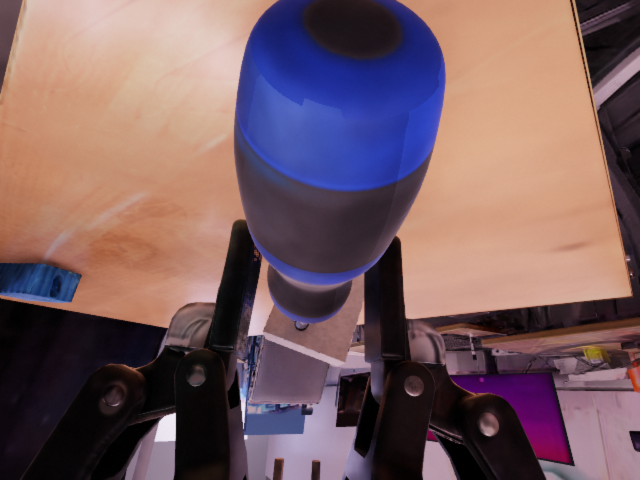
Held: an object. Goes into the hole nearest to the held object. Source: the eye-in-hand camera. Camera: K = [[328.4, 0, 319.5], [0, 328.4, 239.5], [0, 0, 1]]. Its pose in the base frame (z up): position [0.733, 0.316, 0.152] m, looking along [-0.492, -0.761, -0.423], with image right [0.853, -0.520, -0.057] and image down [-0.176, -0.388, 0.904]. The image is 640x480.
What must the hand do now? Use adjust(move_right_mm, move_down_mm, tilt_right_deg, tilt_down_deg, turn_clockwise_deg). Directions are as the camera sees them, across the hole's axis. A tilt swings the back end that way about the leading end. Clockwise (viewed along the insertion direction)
adjust(0.2, 0.4, 0, 1, 0)

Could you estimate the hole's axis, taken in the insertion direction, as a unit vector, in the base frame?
[-0.60, -0.80, 0.00]

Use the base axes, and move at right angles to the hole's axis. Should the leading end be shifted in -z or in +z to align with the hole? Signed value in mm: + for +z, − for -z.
+0.4

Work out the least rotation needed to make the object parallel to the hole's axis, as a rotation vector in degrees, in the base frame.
[1, -1, 0]

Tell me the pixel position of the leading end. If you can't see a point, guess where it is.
x=301, y=322

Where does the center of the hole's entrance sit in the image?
x=301, y=323

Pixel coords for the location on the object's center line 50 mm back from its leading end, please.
x=305, y=301

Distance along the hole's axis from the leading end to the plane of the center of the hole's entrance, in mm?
Can't tell exactly when looking along the axis: roughly 0 to 16 mm. A look from the side would settle it.

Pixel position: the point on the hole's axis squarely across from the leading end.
x=301, y=323

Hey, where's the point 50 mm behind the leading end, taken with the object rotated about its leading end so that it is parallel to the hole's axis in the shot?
x=306, y=303

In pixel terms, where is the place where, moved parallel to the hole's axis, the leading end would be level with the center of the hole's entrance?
x=301, y=323
